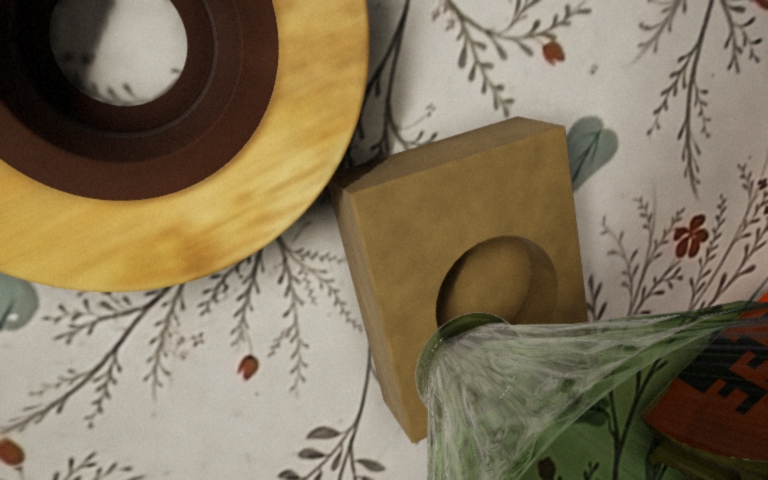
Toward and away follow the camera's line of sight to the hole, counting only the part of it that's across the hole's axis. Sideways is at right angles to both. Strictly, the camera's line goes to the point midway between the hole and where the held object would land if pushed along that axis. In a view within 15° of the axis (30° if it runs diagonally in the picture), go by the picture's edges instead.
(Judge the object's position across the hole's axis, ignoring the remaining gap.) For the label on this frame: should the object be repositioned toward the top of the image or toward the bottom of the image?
Top
